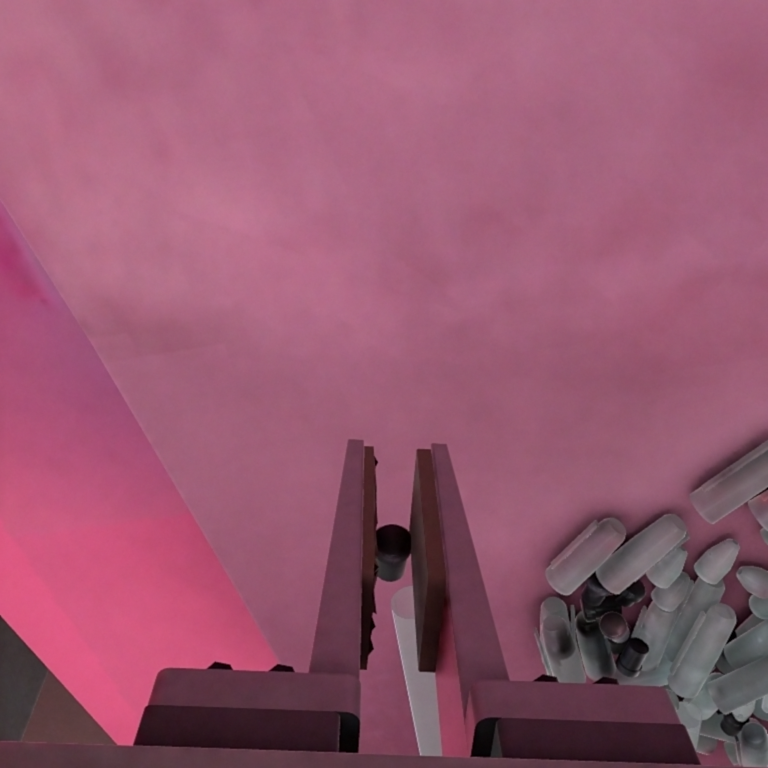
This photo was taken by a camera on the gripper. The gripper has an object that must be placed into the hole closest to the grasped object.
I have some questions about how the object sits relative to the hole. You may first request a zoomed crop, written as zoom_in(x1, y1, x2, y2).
zoom_in(320, 480, 470, 630)
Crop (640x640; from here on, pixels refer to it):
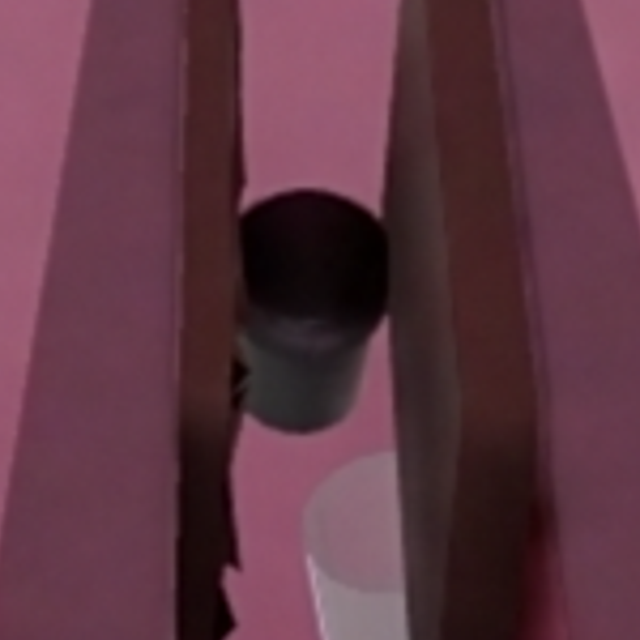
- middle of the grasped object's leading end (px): [297, 374]
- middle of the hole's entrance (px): [390, 521]
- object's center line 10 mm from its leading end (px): [307, 271]
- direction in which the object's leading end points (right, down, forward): [-0.04, 0.68, 0.74]
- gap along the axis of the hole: 11.6 mm
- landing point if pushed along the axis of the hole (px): [325, 521]
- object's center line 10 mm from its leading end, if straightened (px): [271, 238]
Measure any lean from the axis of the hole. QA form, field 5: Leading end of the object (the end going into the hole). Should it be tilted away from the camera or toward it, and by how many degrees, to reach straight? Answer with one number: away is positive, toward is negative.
-13°
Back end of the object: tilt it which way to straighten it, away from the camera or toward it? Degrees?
Away from the camera, 13°
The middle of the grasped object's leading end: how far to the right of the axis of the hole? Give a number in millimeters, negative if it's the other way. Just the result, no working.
-3.4
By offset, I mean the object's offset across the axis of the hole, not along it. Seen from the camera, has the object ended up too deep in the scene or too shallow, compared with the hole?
Too deep
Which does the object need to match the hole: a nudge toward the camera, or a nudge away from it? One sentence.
It needs a nudge toward the camera.
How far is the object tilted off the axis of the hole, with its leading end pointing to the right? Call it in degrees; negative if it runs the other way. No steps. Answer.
-8
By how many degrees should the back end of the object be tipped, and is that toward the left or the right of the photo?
8°, toward the left.
